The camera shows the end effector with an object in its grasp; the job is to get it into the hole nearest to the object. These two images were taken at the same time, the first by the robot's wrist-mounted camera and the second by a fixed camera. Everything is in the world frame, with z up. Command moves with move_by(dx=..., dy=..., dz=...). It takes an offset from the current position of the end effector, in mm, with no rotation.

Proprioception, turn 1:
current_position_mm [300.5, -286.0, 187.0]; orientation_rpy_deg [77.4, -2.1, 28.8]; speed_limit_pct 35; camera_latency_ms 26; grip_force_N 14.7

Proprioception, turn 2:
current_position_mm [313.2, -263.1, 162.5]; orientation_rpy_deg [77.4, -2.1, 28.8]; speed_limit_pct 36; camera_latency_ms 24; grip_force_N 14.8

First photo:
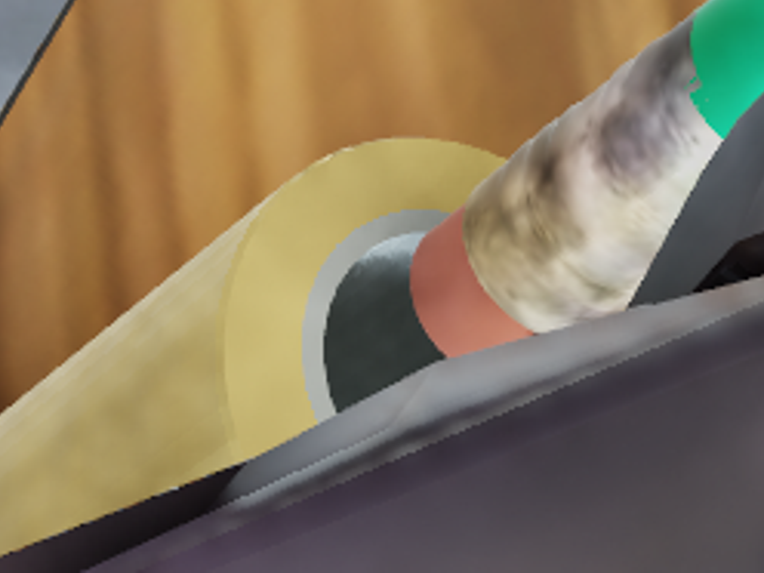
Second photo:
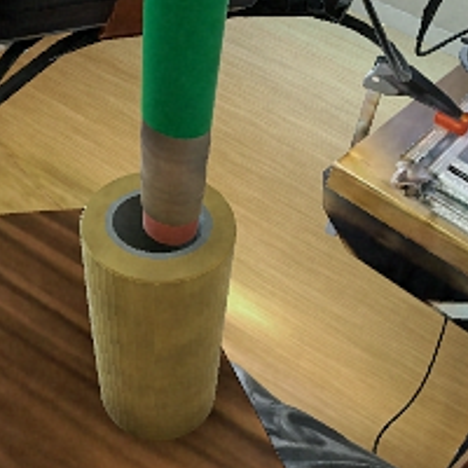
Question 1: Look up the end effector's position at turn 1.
[300.5, -286.0, 187.0]
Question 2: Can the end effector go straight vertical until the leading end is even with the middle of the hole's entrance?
move_by(dx=0.0, dy=0.0, dz=-1.1)
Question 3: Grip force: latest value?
14.8 N
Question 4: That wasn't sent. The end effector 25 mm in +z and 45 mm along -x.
move_by(dx=-45.0, dy=0.0, dz=25.0)
